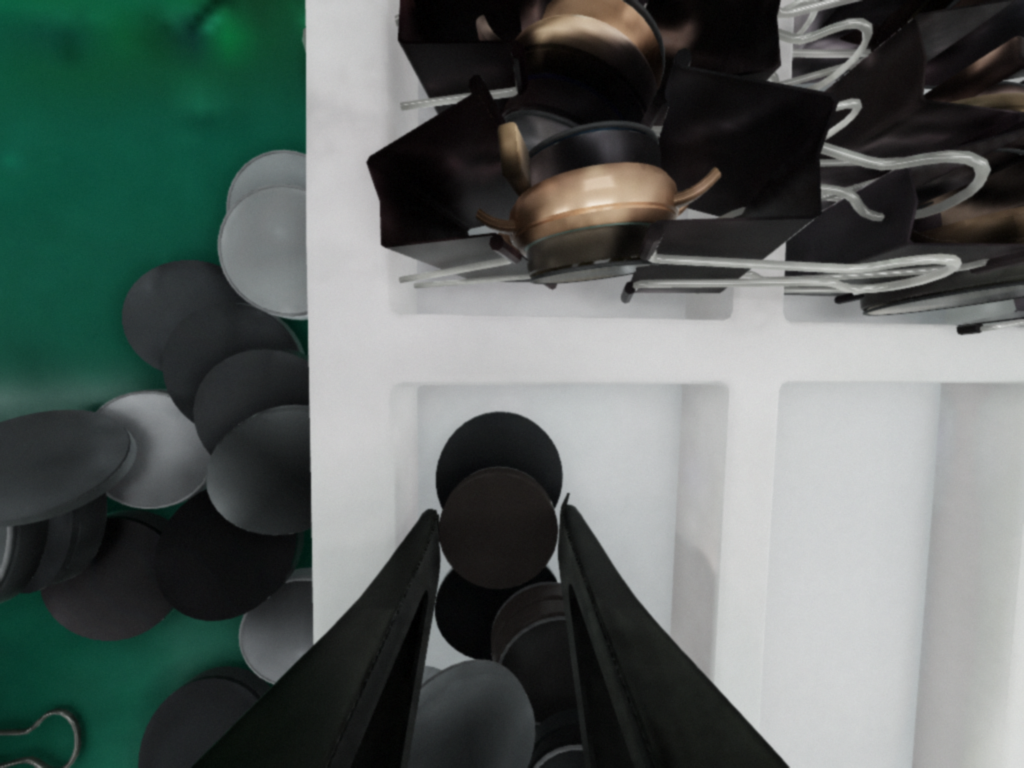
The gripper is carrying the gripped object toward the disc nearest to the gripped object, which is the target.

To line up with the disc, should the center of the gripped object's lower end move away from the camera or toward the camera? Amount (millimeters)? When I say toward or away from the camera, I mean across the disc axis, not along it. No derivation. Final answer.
Toward, 12 mm
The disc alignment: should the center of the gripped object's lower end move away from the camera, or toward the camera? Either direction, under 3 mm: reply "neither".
Toward
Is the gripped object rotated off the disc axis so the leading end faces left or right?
Right
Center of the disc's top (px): (501, 478)
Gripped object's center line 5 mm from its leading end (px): (498, 528)
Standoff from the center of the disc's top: 2 mm
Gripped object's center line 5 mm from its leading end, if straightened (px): (500, 528)
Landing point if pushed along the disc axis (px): (498, 517)
